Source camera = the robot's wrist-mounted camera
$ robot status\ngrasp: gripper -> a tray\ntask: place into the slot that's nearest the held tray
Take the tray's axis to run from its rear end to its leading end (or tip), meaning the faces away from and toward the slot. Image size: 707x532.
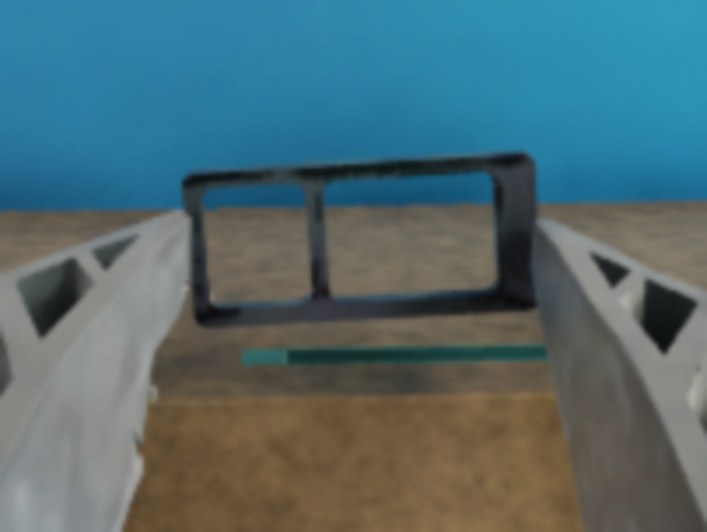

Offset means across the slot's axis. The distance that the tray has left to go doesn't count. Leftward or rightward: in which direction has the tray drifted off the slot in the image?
Leftward

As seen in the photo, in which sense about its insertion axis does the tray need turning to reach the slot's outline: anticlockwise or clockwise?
clockwise

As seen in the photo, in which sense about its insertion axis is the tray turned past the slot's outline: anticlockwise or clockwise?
anticlockwise

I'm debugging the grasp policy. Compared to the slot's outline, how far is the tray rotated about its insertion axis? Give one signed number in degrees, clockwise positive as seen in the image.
-6°

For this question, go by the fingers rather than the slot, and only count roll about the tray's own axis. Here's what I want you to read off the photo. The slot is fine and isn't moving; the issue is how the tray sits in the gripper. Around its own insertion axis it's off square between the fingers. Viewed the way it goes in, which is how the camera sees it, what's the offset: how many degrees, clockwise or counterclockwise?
7 degrees counterclockwise

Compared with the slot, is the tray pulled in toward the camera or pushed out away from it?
Pulled in
